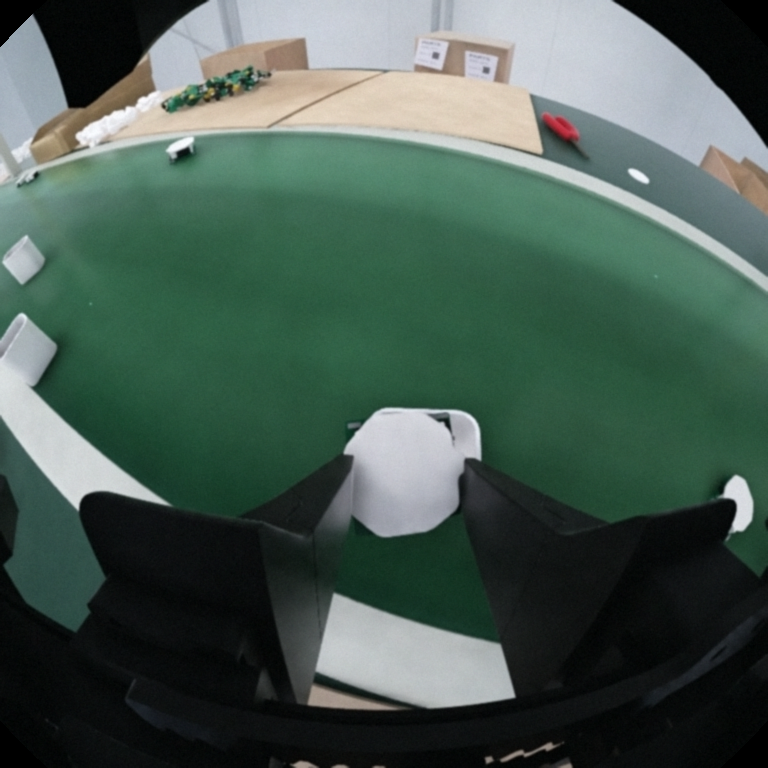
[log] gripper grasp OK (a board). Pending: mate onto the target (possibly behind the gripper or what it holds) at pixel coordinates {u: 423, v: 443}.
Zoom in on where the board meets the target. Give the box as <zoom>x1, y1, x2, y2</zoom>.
<zoom>240, 340, 530, 630</zoom>
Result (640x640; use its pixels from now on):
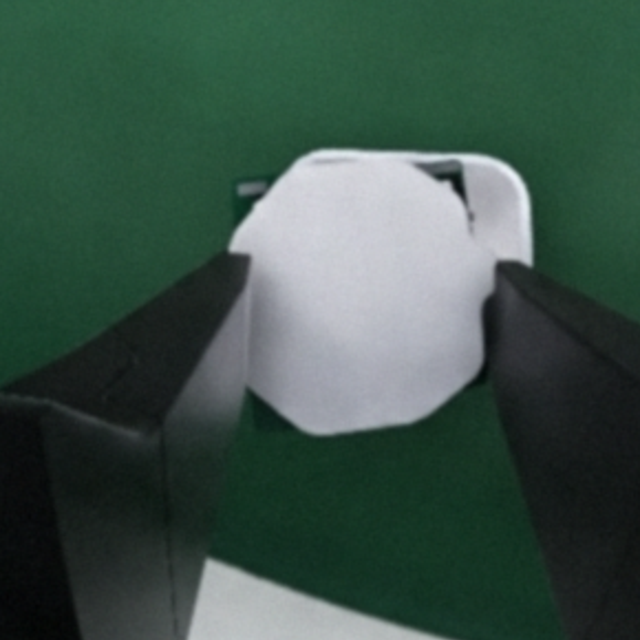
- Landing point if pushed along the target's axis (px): [358, 303]
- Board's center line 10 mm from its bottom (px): [369, 292]
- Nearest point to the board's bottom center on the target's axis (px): [409, 214]
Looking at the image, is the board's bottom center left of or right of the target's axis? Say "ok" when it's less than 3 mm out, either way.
Left
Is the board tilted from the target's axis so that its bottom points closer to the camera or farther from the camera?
Farther
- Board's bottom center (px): [360, 293]
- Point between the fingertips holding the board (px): [355, 290]
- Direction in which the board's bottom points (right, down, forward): [-0.07, 0.25, 0.96]
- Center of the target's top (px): [405, 228]
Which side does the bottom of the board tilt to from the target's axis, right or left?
Left
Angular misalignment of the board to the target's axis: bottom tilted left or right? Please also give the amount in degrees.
Left, 8 degrees
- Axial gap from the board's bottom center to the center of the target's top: 7.4 mm
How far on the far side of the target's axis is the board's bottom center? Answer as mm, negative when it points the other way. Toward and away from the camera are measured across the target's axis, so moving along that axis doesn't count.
-14.1
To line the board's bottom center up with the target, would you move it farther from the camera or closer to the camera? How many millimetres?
Farther, 14.1 mm
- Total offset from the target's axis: 14.7 mm
